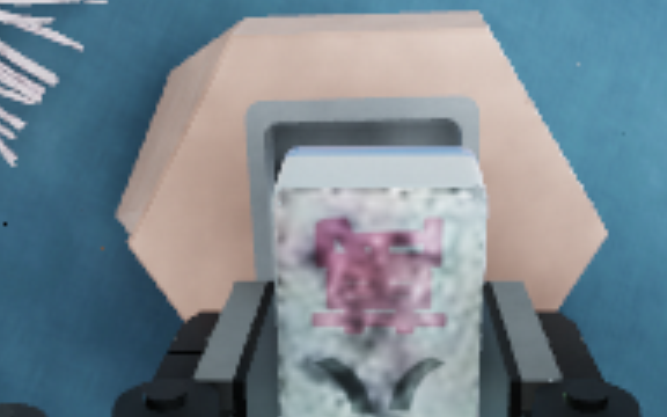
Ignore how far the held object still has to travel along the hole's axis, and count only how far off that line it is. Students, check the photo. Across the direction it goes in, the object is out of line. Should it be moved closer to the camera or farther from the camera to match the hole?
Farther
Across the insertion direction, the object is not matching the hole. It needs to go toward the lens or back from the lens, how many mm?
Back from the lens, 4.7 mm.
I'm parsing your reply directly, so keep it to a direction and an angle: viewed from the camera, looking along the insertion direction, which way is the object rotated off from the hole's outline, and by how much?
clockwise 2°
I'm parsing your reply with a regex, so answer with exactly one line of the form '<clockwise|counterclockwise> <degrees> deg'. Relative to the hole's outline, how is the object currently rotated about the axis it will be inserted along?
clockwise 2 deg
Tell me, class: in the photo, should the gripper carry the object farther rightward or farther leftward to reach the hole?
It should carry it farther leftward.
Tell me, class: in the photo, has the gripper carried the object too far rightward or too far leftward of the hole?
It has carried it too far rightward.
